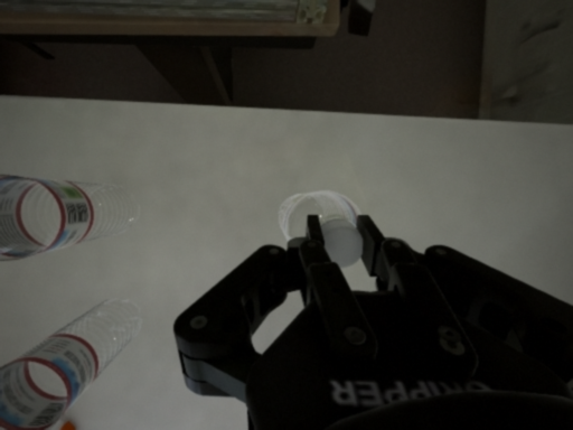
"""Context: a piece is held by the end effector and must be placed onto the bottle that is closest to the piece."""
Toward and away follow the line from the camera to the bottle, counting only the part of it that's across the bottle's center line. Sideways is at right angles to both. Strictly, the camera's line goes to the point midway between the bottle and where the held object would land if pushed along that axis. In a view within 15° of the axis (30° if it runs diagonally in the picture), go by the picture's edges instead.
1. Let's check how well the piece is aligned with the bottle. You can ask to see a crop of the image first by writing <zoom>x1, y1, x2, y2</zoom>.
<zoom>270, 180, 390, 300</zoom>
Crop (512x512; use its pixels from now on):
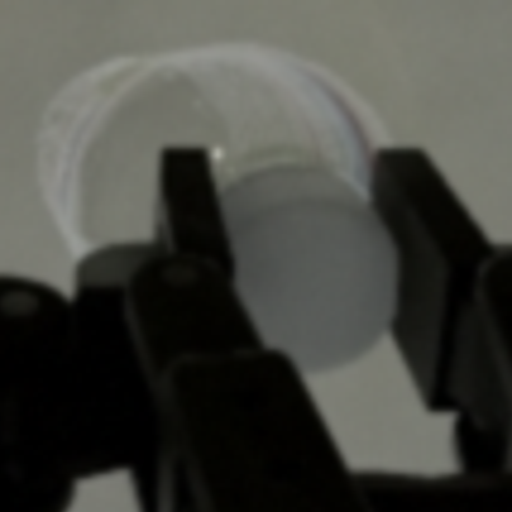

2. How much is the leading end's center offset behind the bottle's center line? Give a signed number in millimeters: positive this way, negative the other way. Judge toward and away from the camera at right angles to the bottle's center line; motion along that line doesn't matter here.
-2.0

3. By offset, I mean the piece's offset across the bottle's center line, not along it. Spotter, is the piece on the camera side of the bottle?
Yes

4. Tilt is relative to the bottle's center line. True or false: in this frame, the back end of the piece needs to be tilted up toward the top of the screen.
True

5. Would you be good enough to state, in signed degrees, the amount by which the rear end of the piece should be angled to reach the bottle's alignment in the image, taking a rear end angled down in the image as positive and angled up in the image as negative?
-14°
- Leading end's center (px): (286, 251)
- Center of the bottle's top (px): (282, 234)
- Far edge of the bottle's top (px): (360, 277)
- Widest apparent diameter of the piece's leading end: 189 px
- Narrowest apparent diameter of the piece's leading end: 171 px
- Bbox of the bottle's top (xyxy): [192, 144, 371, 324]
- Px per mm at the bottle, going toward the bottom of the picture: 6.2
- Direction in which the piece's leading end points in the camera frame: [0.01, -0.29, 0.96]
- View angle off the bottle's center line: 18°
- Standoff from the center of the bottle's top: 11.9 mm
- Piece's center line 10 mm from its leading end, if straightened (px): (306, 262)
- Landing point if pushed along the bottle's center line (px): (266, 239)
